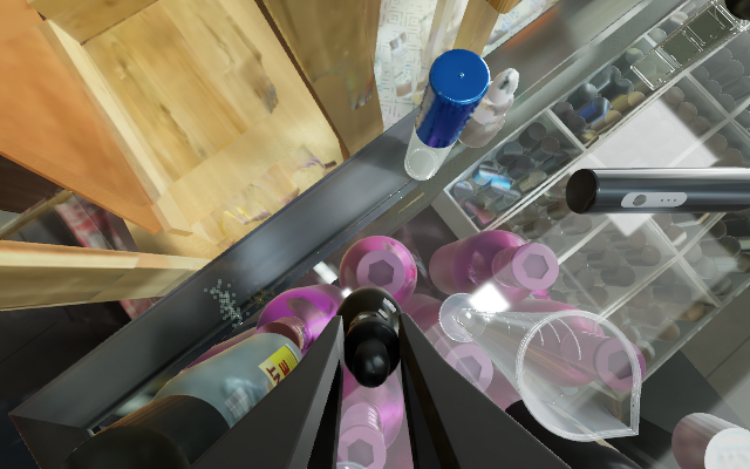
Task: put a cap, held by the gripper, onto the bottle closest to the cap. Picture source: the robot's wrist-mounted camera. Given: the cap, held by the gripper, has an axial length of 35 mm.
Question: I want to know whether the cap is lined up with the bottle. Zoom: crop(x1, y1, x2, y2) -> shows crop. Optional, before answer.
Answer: crop(330, 270, 450, 390)
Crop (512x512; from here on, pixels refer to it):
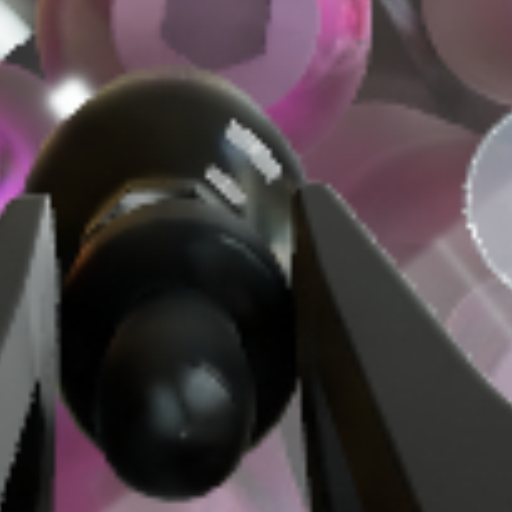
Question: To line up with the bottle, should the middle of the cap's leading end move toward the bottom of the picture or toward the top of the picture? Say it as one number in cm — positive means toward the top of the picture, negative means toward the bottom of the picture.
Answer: 0.32
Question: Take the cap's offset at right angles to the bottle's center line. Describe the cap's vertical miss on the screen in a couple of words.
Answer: Too far down
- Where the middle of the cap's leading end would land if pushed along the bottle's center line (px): [177, 308]
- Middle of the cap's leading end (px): [177, 313]
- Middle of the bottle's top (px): [162, 274]
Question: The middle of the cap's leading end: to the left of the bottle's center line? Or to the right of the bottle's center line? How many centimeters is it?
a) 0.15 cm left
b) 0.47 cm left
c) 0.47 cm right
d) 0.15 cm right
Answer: d
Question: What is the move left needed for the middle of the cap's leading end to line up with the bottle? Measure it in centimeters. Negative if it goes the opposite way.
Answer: 0.15
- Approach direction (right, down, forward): [-0.01, 0.13, 0.99]
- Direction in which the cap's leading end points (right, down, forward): [0.00, 0.13, 0.99]
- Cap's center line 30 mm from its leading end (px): [174, 415]
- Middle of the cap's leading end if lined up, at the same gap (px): [162, 279]
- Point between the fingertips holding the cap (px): [173, 243]
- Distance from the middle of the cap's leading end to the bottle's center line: 0.35 cm
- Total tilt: 0 degrees
